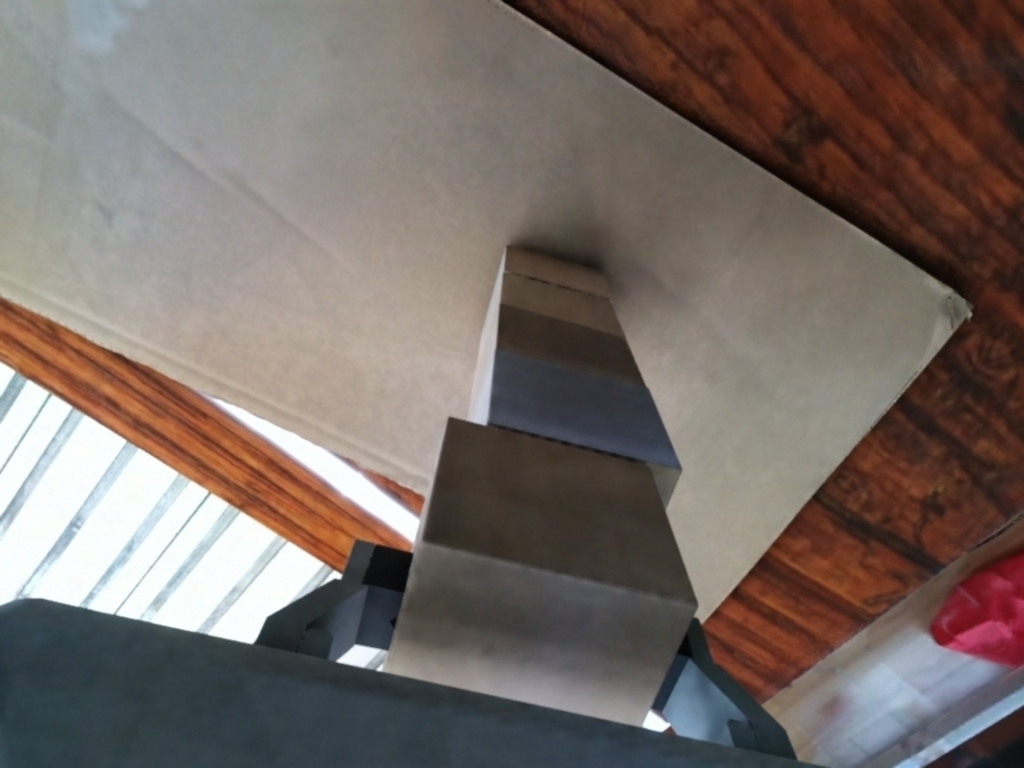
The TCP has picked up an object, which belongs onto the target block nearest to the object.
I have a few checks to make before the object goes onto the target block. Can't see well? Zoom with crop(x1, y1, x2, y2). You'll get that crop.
crop(250, 258, 760, 768)
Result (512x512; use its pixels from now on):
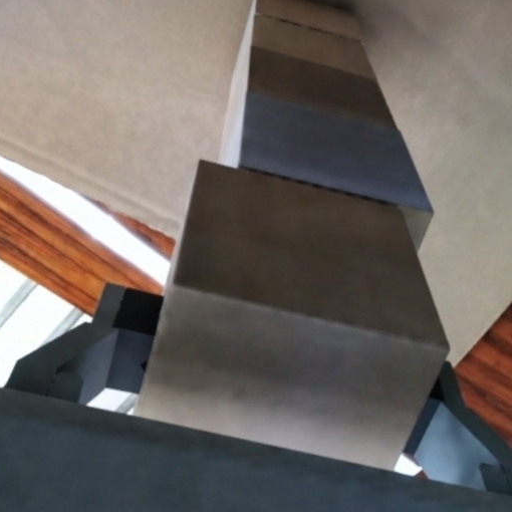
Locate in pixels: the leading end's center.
(272, 272)
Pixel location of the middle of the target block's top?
(307, 275)
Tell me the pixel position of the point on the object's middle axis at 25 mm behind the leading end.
(273, 326)
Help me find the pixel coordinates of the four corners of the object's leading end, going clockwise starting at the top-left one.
(198, 157), (402, 208), (336, 373), (151, 331)
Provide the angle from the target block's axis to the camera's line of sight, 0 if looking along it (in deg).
35
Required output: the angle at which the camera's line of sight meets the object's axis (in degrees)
34
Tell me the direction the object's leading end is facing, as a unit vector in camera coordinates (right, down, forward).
[0.00, -0.38, 0.93]
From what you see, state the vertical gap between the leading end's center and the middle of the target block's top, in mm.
3.3
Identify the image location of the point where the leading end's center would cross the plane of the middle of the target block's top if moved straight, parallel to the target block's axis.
(272, 266)
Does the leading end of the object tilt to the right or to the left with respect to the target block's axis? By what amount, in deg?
1° left
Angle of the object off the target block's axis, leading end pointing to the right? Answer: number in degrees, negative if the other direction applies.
-1
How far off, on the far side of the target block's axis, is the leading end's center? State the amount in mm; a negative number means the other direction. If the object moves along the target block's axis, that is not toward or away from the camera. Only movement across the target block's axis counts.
-3.8
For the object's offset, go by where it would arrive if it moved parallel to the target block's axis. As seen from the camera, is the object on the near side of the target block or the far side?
near
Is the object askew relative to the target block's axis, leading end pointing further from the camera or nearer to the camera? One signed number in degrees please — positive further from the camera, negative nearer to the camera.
1
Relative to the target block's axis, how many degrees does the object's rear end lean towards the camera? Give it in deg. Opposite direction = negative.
1
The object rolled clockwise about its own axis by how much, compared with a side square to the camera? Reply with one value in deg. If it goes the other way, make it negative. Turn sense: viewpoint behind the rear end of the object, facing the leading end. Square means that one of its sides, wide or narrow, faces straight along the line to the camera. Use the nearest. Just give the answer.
17
